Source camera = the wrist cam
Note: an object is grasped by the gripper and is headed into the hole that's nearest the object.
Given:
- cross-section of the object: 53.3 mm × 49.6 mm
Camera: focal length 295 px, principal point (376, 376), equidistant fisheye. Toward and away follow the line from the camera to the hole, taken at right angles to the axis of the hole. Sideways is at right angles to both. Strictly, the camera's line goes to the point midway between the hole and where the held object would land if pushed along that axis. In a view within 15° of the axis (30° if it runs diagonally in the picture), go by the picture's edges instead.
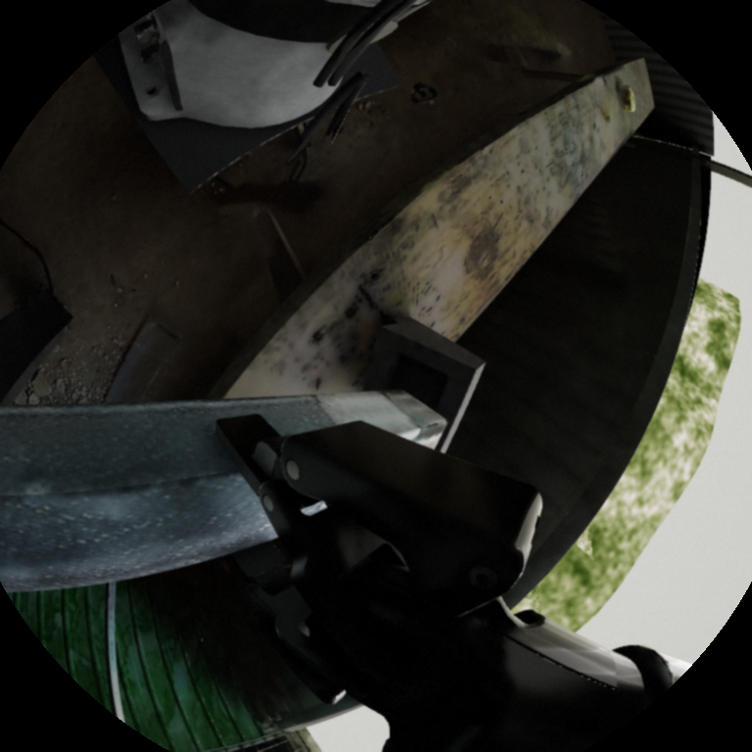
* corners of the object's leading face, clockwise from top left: (399, 388), (449, 420), (419, 476), (376, 442)
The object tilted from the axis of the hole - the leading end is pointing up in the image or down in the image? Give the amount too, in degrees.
14° down
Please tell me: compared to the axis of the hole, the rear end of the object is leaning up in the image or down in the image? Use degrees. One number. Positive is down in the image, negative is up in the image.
-14
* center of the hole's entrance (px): (410, 391)
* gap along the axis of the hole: 23 mm
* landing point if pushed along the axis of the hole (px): (422, 422)
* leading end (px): (409, 432)
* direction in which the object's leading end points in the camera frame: [0.64, 0.00, 0.77]
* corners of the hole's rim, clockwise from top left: (394, 349), (449, 375), (426, 432), (377, 405)
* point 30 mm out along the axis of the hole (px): (392, 402)
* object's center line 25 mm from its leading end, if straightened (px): (394, 445)
